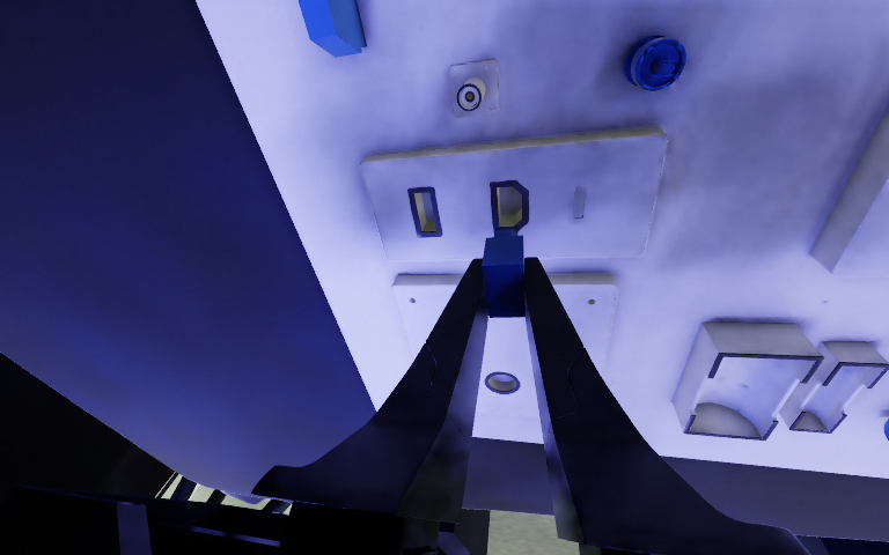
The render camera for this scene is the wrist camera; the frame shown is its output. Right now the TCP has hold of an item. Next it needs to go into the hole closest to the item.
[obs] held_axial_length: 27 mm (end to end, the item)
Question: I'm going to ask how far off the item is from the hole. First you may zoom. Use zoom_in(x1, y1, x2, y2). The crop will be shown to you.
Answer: zoom_in(420, 130, 610, 320)
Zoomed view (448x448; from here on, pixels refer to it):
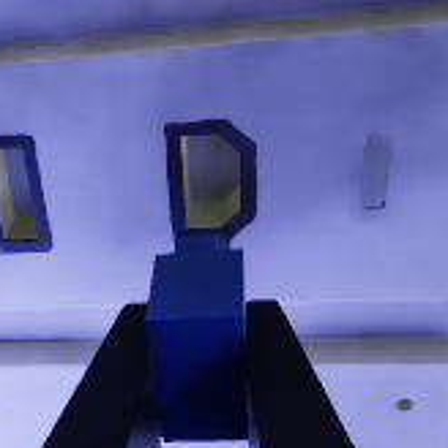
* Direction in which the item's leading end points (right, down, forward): [0.17, -0.60, 0.78]
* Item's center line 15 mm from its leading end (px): (203, 331)
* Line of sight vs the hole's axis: 25°
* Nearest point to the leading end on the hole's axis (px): (205, 258)

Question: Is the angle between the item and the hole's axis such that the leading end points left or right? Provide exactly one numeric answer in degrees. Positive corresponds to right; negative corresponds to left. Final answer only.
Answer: -1
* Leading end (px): (206, 274)

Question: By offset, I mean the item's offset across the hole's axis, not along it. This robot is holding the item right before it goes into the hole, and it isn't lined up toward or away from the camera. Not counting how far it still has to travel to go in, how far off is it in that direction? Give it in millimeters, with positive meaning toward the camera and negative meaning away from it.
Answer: -2.9 mm

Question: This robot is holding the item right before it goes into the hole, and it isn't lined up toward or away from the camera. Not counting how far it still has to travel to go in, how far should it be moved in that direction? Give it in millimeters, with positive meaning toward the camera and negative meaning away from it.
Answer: +2.9 mm
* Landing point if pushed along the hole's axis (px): (213, 198)
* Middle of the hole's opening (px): (211, 184)
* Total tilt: 1°
